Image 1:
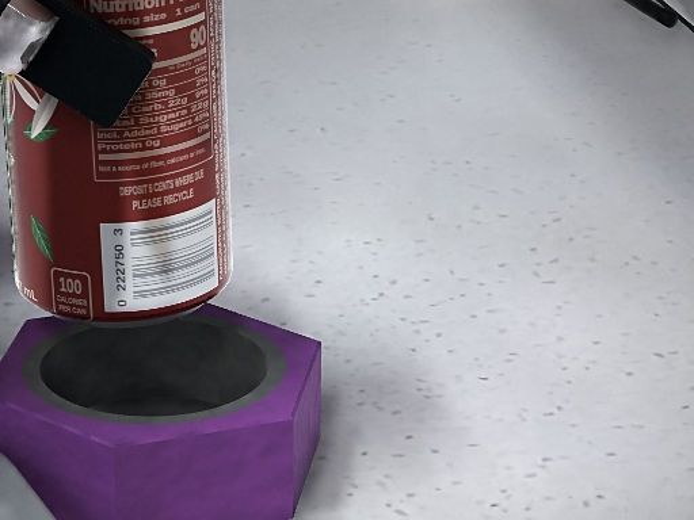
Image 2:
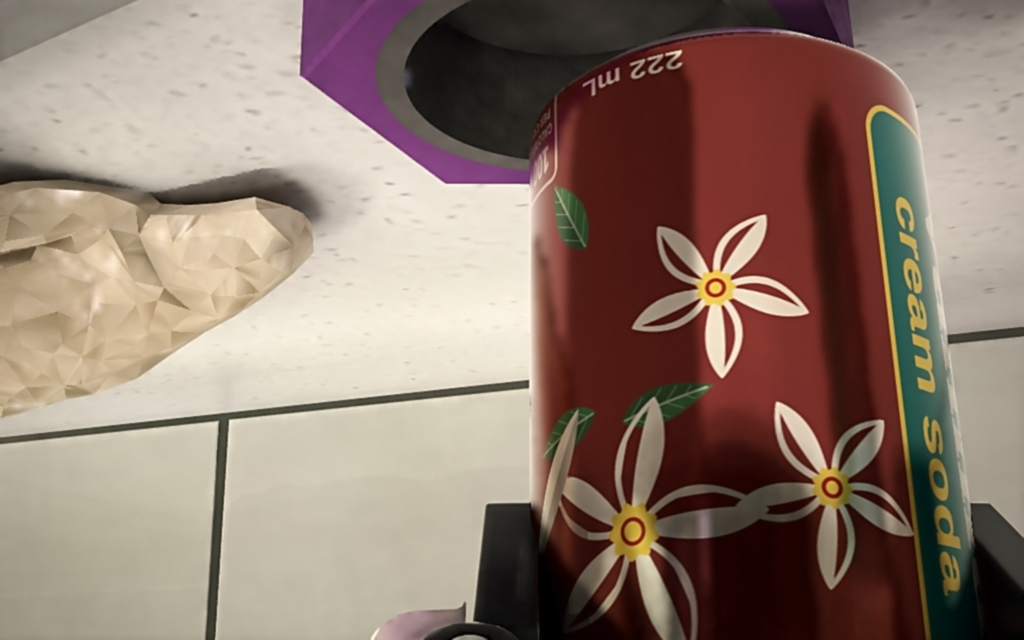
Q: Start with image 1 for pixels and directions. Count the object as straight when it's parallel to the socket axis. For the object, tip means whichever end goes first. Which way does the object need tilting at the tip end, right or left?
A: Left

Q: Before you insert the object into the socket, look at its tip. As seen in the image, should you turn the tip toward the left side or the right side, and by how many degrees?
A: The left side, 2 degrees

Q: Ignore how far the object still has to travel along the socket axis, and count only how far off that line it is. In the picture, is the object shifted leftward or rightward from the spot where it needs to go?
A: It's shifted leftward.

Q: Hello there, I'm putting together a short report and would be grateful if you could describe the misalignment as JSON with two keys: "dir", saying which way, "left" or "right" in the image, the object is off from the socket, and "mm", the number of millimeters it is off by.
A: {"dir": "left", "mm": 7.2}

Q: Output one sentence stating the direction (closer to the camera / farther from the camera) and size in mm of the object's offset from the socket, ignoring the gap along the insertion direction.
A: The object is 20.9 mm farther from the camera.
